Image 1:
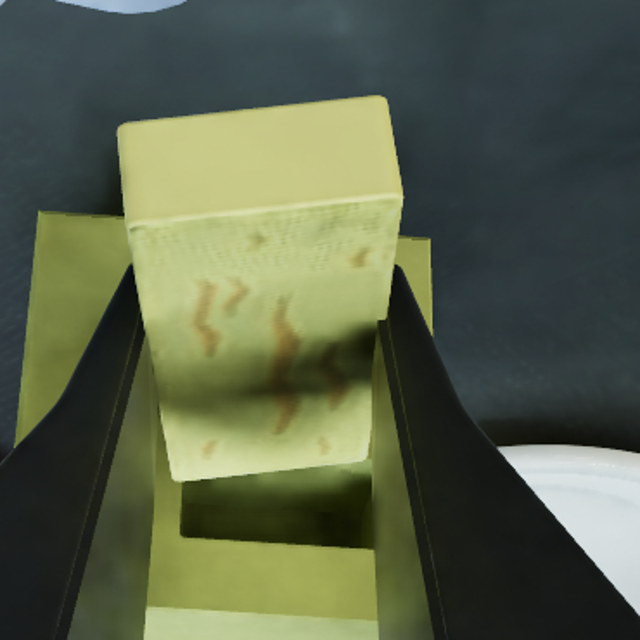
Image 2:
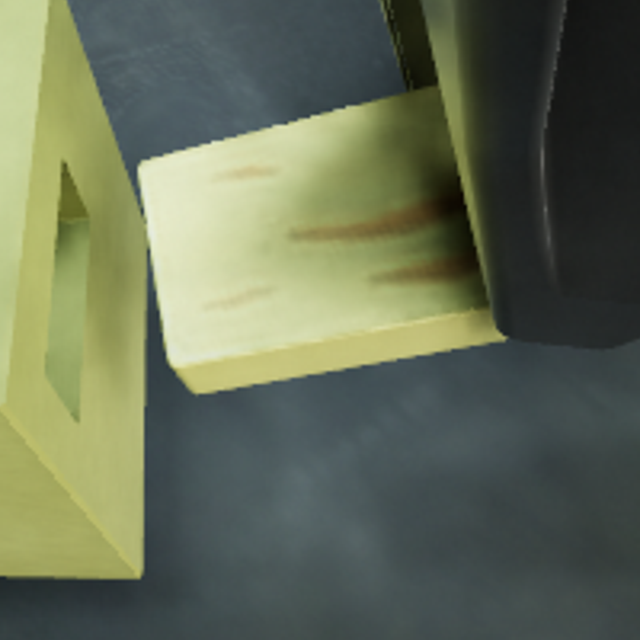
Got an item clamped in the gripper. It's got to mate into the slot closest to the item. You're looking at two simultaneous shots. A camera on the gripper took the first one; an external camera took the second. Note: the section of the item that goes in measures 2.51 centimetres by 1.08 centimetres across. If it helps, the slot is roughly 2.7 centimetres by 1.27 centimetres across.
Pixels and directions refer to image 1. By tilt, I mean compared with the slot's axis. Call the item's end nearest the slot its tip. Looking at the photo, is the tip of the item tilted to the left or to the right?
To the right.

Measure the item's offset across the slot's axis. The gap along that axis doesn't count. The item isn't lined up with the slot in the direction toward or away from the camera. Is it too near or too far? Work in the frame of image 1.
Too far

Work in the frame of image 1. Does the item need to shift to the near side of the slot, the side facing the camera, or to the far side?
near

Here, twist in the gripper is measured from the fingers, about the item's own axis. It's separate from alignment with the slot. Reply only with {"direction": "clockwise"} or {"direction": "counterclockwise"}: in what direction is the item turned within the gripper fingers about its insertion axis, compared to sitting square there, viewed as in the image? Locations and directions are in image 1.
{"direction": "counterclockwise"}

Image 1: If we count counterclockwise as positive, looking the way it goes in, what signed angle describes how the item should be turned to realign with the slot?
-8°

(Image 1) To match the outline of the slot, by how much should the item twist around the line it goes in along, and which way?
Clockwise, 8°.

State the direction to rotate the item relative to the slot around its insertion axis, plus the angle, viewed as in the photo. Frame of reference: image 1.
clockwise, 8°

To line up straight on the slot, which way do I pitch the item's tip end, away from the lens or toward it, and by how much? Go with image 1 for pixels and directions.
Toward the lens, 6°

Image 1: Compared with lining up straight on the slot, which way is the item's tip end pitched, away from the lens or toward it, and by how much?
Away from the lens, 6°

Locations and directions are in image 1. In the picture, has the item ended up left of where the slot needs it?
Yes

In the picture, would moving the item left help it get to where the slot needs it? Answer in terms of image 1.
No

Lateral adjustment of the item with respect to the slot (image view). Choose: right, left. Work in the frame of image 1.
Right
